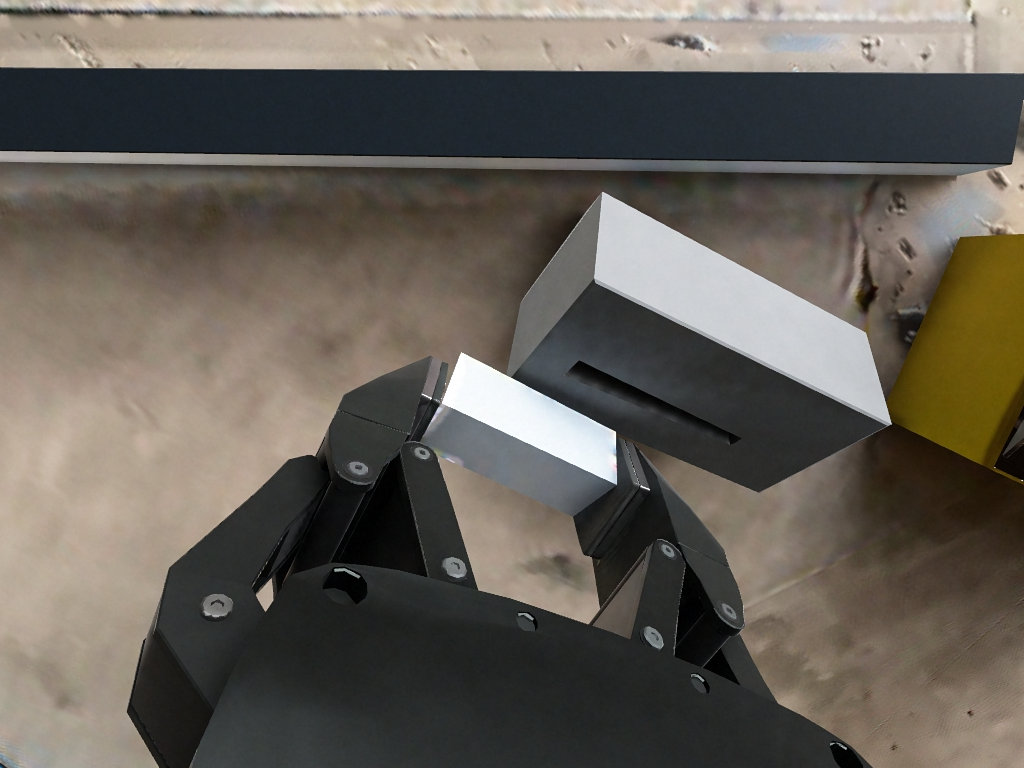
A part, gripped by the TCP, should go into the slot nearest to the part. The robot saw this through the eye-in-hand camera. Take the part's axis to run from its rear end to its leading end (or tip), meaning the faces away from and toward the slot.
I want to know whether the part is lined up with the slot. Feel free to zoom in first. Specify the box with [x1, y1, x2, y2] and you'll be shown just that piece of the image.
[230, 10, 840, 620]
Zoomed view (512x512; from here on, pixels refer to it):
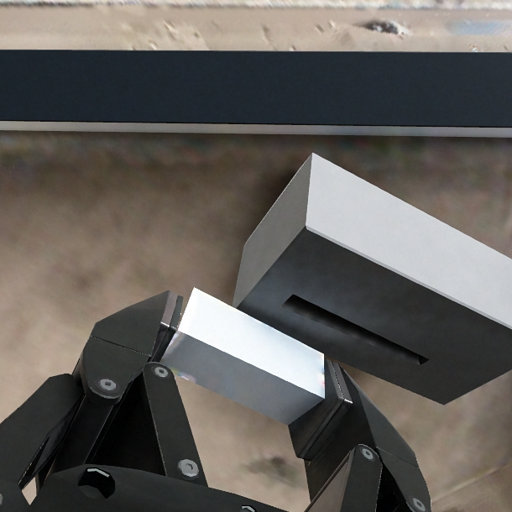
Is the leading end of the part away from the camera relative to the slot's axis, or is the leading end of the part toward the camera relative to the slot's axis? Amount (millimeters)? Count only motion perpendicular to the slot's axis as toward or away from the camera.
4.9 mm toward
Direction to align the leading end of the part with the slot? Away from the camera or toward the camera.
away
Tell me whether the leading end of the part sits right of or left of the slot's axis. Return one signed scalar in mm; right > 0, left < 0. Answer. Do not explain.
-31.3
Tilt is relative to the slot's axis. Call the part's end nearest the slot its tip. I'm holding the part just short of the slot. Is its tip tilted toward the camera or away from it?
Away from the camera.
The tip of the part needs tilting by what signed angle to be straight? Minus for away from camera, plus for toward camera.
+9°
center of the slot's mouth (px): (360, 331)
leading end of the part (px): (260, 322)
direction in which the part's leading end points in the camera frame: [0.15, -0.66, 0.73]
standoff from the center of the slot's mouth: 3.0 mm
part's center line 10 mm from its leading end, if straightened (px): (256, 348)
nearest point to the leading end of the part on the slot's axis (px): (360, 339)
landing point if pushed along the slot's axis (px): (261, 314)
